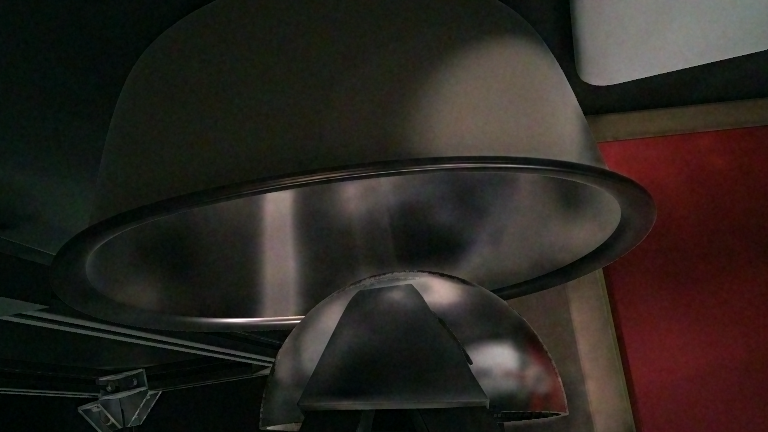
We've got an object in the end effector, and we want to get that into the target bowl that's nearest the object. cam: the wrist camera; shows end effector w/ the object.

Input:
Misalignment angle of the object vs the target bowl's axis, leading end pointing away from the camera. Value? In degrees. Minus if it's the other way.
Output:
+1
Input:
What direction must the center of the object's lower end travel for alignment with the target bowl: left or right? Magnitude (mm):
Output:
9.3 mm left
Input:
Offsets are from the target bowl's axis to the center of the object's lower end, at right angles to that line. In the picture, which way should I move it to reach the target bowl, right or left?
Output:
left
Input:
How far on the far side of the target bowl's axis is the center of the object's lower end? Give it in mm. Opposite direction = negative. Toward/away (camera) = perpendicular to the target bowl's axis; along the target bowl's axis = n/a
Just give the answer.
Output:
-5.3
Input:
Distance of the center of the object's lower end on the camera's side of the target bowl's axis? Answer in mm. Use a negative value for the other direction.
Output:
+5.3
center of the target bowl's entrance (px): (362, 272)
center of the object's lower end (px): (405, 278)
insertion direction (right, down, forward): [-0.12, -0.94, 0.31]
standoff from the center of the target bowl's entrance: 3.8 mm
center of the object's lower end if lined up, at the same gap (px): (363, 289)
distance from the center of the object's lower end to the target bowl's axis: 10.7 mm
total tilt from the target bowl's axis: 4°
